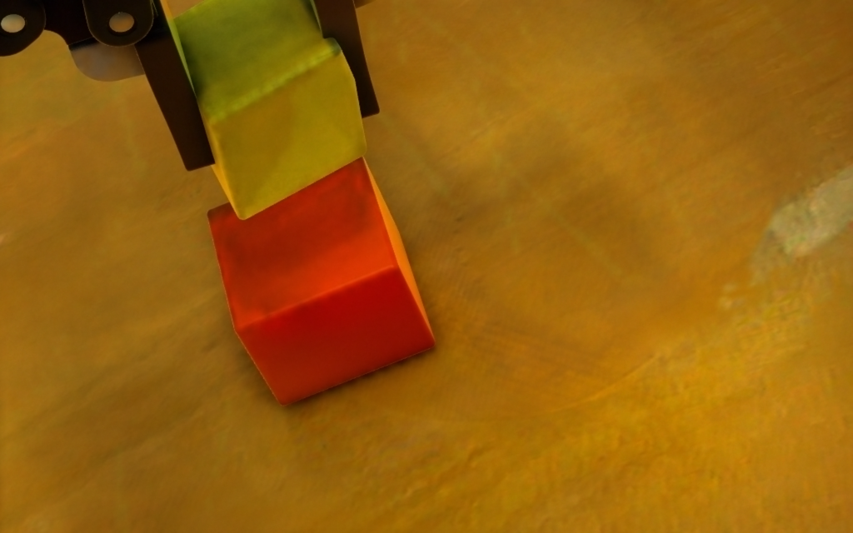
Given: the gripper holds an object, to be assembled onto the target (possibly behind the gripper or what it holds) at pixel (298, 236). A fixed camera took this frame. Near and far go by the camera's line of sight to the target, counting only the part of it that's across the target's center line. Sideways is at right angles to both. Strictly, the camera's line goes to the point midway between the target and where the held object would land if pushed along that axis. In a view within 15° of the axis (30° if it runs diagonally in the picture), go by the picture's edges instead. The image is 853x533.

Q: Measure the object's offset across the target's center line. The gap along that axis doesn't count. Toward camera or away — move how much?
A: 4.9 mm toward the camera.

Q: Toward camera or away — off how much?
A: 4.9 mm away from the camera.

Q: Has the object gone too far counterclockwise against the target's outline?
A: Yes

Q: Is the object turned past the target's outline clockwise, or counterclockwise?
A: counterclockwise

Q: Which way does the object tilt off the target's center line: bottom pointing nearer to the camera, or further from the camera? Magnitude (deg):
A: nearer, 1°

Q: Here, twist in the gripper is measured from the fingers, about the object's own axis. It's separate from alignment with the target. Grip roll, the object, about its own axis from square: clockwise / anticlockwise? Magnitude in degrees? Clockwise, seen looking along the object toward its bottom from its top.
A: anticlockwise, 9°

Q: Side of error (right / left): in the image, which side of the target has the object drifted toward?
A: Right

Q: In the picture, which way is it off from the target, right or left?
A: right

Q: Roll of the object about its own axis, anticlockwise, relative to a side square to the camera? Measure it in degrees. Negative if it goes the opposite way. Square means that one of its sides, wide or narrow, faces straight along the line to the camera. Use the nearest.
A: +3

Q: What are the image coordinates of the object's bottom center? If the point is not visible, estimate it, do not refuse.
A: (277, 140)

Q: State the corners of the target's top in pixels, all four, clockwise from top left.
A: (201, 209), (359, 146), (401, 265), (233, 332)

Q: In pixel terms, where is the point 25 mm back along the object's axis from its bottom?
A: (236, 54)

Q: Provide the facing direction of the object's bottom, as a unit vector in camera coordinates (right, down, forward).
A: [0.27, 0.63, 0.73]

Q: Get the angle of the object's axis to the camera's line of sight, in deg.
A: 48°

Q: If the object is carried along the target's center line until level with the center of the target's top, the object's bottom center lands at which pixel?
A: (312, 211)

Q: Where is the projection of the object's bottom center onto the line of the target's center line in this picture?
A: (263, 166)

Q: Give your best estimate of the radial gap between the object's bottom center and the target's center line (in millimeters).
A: 7.0 mm
